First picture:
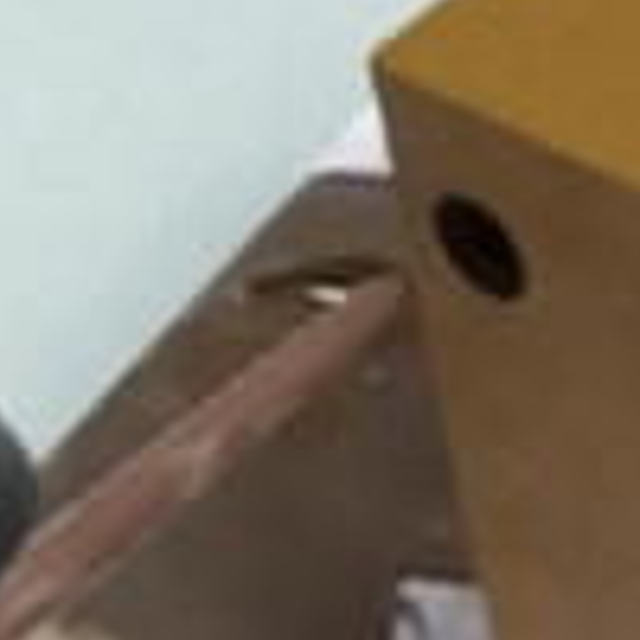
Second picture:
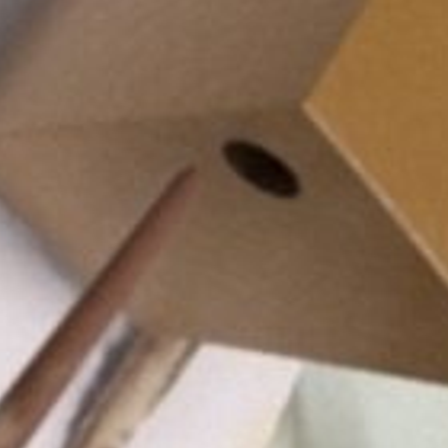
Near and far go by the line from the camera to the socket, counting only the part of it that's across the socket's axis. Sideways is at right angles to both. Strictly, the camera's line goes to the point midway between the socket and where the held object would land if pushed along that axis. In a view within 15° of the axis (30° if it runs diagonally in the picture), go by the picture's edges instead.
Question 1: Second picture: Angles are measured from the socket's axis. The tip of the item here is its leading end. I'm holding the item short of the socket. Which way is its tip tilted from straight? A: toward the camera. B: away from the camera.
A
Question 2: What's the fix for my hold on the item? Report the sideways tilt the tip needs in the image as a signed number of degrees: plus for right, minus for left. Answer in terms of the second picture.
-2°
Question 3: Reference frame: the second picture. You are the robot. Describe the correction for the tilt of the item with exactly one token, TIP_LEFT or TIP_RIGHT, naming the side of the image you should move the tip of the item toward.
TIP_LEFT
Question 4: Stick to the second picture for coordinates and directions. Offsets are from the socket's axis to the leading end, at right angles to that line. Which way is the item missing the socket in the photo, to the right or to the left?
It's missing it to the left.
